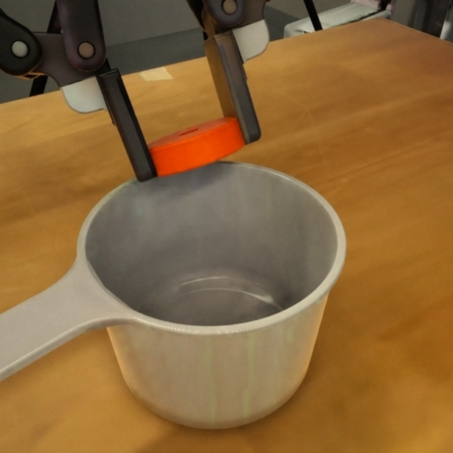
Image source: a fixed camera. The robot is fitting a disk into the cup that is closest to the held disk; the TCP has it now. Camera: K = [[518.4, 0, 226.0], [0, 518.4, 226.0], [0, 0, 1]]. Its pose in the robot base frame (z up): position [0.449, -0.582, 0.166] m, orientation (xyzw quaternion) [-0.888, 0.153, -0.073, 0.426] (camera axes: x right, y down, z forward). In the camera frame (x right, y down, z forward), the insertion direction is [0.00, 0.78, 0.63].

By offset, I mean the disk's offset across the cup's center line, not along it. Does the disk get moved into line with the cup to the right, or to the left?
right
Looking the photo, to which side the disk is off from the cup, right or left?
Left
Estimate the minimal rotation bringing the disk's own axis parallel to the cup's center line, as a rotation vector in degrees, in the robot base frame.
[25, 10, 0]
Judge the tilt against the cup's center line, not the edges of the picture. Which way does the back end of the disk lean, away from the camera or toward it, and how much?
Away from the camera, 22 degrees.
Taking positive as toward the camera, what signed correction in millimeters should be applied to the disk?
+29.8 mm
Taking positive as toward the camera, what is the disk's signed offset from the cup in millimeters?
-29.8 mm
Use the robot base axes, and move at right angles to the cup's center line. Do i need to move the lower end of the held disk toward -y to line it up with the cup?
Yes
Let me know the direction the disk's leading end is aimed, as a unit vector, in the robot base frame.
[0.17, -0.42, -0.89]
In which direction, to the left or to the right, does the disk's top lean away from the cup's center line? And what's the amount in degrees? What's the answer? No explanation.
Left, 17°
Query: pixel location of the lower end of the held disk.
(198, 158)
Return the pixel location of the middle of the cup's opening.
(212, 229)
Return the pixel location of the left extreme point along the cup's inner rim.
(86, 233)
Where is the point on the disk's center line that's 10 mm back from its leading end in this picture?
(189, 132)
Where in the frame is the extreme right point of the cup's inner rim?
(335, 225)
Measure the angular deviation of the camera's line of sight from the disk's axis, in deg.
81°
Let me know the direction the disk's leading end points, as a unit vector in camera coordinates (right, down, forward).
[0.31, 0.91, 0.29]
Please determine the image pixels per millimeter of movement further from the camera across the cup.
1.9
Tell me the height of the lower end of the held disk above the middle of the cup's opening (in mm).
8.9 mm
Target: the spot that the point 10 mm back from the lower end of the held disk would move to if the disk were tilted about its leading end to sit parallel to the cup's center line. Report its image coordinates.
(197, 134)
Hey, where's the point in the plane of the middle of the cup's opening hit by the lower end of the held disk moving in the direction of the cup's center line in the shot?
(199, 179)
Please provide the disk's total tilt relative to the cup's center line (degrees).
27°
